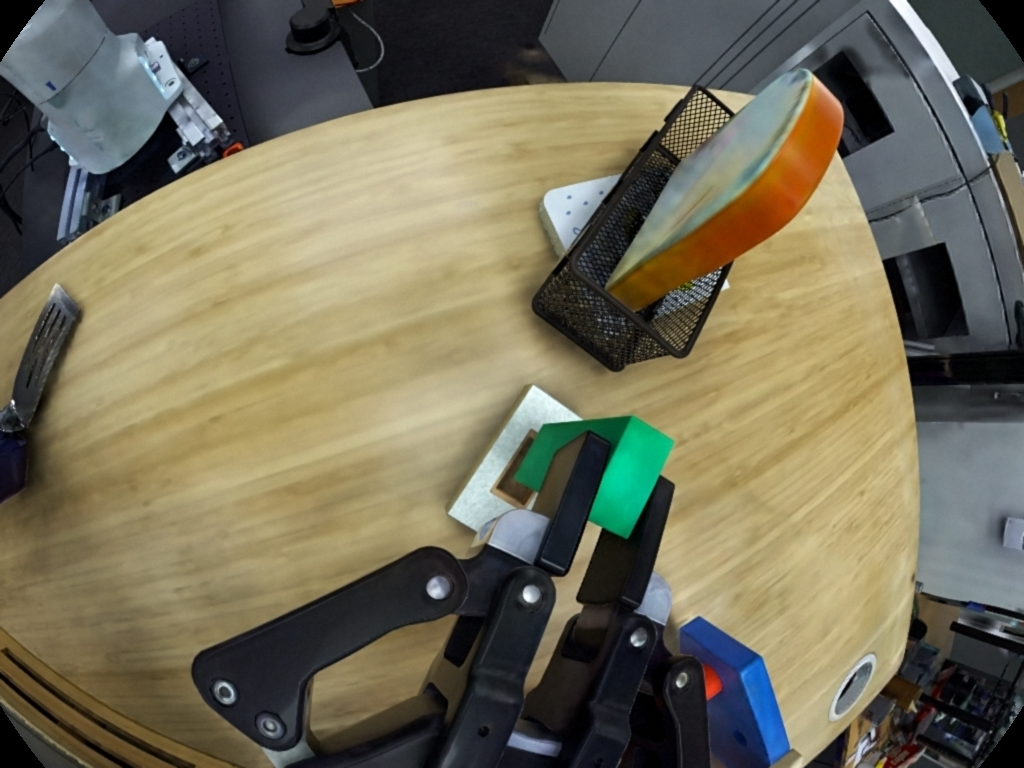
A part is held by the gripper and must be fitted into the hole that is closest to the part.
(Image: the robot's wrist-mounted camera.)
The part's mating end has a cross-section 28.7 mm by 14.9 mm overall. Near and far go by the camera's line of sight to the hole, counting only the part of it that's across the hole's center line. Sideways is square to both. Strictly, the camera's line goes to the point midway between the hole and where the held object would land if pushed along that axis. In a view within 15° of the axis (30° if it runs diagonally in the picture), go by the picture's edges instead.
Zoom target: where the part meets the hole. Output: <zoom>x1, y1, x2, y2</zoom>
<zoom>450, 390, 680, 620</zoom>
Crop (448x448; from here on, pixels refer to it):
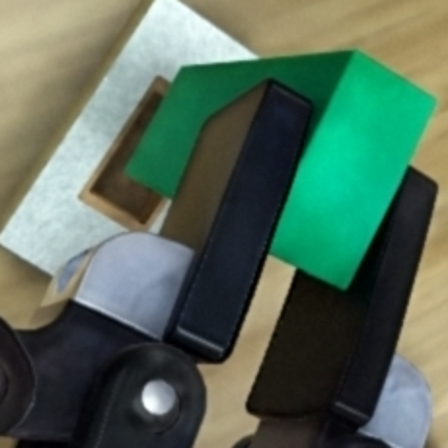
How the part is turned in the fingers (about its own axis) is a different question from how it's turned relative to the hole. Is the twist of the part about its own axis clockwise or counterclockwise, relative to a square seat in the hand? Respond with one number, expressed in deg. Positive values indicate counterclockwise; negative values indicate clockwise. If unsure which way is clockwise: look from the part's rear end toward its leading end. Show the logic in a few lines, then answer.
Across its leading end, its midline runs from (149, 187) to (207, 79)
Square in the fingers, that would run from (148, 186) to (208, 80)
So it's rolled about 1° counterclockwise
Answer: 1
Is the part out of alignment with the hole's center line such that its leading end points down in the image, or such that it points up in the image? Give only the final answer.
down
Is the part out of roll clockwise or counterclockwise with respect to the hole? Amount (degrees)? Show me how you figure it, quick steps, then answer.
Across its leading end, its midline runs from (149, 187) to (207, 79)
Matched to the hole, that would run from (146, 185) to (211, 82)
So it's rolled about 4° counterclockwise
Answer: 4° counterclockwise
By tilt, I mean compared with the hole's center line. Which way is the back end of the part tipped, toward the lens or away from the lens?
Toward the lens
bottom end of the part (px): (179, 133)
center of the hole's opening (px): (150, 157)
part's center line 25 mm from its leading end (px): (210, 140)
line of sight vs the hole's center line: 16°
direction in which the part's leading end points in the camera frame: [-0.19, 0.12, 0.98]
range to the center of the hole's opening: 20.3 cm
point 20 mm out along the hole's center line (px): (171, 170)
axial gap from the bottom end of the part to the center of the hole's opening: 13.1 mm
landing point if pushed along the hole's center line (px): (164, 127)
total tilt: 4°
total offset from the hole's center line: 8.4 mm
